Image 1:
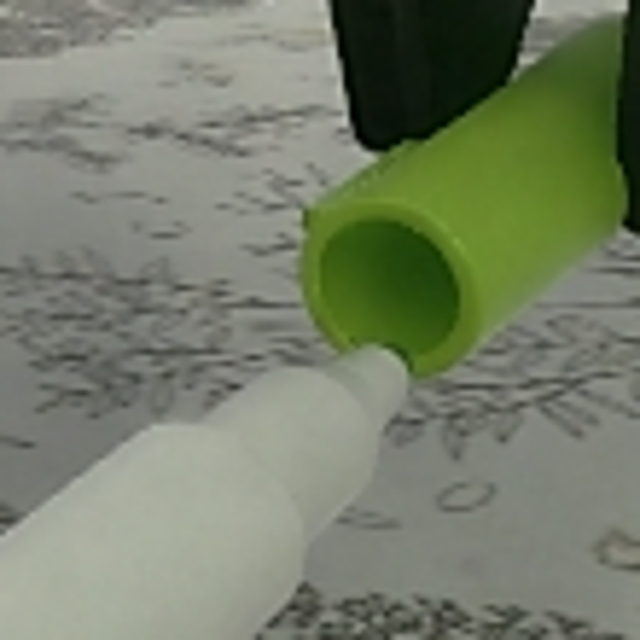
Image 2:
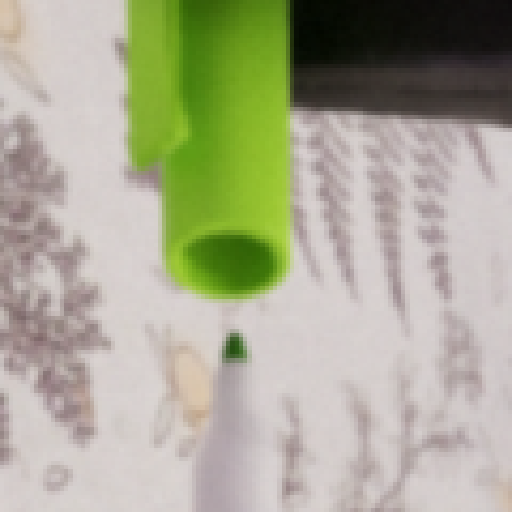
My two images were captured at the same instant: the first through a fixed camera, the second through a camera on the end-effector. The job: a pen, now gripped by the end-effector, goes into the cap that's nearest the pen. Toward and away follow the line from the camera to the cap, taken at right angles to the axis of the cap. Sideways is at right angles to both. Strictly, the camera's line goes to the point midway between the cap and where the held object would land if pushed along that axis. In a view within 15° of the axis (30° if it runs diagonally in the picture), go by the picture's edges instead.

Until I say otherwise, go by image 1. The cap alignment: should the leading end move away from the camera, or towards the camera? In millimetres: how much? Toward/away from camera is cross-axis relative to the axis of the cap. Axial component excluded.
1 mm away
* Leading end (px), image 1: [404, 352]
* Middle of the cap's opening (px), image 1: [387, 289]
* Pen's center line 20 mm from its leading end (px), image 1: [238, 493]
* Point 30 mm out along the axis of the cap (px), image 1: [126, 487]
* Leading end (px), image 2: [234, 333]
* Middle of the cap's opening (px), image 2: [227, 262]
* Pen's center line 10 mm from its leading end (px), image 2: [236, 436]
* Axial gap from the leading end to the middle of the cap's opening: 5 mm
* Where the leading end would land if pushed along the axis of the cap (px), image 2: [234, 285]
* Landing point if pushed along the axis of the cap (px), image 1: [438, 324]
